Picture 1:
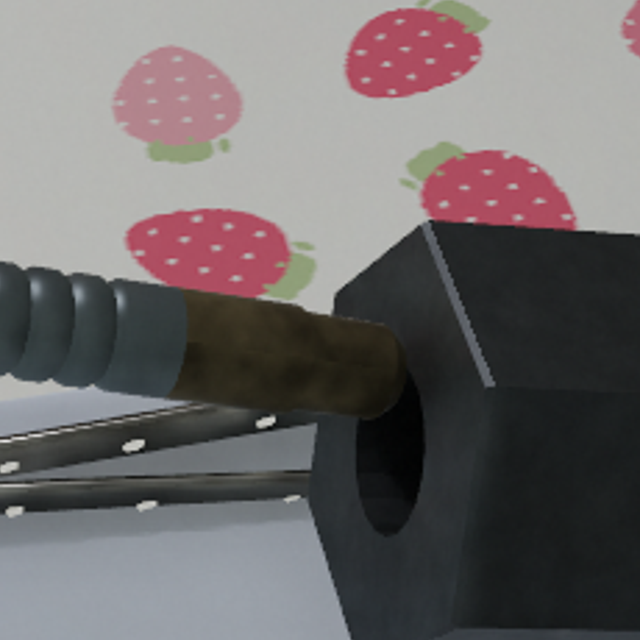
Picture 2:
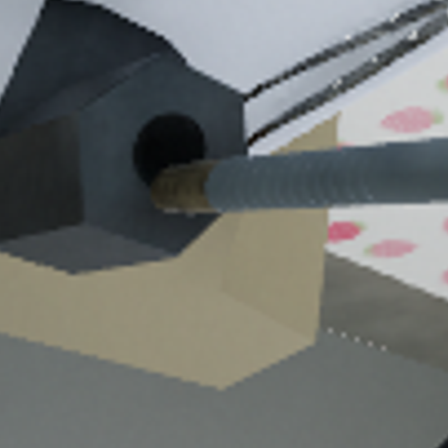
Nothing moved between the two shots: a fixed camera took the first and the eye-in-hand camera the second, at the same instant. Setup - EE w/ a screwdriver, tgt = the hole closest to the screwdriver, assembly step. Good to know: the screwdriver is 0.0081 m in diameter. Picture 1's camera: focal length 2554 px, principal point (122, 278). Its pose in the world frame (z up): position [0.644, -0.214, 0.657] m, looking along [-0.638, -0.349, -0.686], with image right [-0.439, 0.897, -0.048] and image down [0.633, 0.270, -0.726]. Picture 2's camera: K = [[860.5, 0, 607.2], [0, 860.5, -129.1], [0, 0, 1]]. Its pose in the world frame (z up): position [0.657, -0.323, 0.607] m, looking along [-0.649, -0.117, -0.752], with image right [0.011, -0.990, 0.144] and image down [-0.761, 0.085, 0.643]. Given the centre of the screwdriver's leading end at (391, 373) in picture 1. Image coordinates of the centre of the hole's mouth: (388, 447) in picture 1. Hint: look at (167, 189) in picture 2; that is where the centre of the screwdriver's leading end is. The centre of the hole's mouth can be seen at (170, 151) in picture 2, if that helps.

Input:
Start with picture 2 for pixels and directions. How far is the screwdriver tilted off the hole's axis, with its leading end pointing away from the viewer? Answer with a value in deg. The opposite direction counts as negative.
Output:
1

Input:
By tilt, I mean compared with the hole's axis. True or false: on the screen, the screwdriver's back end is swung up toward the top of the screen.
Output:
False

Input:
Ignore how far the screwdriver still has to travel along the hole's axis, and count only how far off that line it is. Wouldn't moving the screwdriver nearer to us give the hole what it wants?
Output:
No
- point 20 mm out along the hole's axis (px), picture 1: (137, 437)
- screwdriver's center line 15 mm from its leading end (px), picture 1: (204, 347)
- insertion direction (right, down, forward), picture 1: [0.96, 0.06, 0.29]
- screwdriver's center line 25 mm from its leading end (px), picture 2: (255, 183)
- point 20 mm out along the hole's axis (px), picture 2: (239, 132)
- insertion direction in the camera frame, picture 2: [-0.81, 0.31, 0.49]
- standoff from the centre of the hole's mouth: 1.4 mm
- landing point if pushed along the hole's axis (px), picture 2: (163, 190)
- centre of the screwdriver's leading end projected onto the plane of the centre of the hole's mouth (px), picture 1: (409, 374)

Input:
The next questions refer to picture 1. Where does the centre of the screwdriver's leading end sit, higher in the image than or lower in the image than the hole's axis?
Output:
higher

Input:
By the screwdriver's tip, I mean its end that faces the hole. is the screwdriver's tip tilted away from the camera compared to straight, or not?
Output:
yes

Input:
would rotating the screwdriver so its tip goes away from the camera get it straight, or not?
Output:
no
